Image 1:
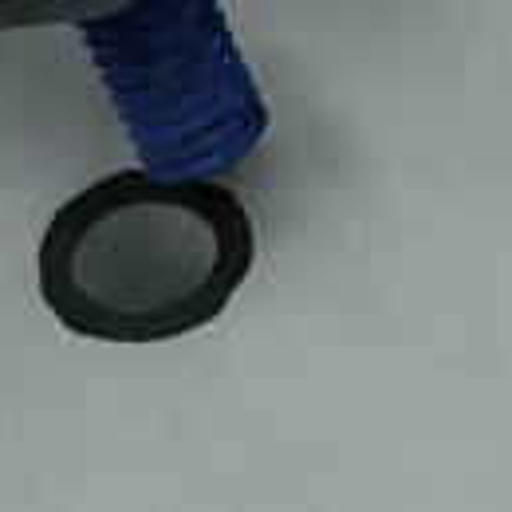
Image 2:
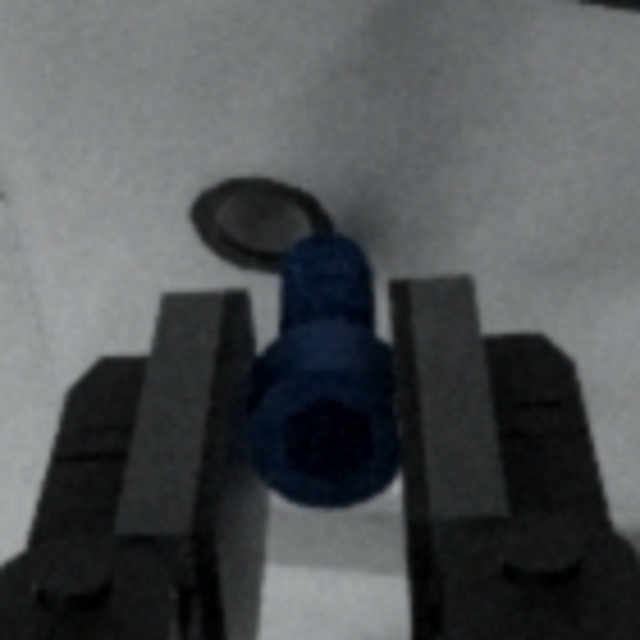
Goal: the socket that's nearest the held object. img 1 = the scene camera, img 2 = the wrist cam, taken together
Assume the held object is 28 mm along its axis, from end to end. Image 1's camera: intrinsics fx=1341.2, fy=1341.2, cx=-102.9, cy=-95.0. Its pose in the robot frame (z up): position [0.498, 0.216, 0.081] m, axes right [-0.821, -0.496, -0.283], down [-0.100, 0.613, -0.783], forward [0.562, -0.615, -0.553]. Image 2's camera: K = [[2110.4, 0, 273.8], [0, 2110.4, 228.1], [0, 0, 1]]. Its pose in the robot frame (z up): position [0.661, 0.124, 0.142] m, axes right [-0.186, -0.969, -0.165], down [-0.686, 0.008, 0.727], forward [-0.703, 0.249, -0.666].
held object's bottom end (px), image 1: (207, 146)
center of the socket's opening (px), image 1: (141, 250)
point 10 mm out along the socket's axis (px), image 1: (108, 134)
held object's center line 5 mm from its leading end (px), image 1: (173, 75)
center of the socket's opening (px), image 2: (263, 226)
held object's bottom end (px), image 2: (326, 274)
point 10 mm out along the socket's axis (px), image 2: (243, 311)
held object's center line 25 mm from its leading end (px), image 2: (325, 417)
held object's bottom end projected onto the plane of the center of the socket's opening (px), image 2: (332, 245)
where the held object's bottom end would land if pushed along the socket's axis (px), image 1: (216, 185)
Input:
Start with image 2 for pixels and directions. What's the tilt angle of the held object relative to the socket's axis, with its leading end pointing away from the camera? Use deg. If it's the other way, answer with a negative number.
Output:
23
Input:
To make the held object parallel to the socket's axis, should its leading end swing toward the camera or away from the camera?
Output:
toward
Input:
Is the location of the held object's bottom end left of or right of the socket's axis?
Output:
right
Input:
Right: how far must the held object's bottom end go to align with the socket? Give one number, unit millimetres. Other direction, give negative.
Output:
-6.4
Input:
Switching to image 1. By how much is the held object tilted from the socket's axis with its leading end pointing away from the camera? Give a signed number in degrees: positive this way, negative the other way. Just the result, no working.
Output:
-21
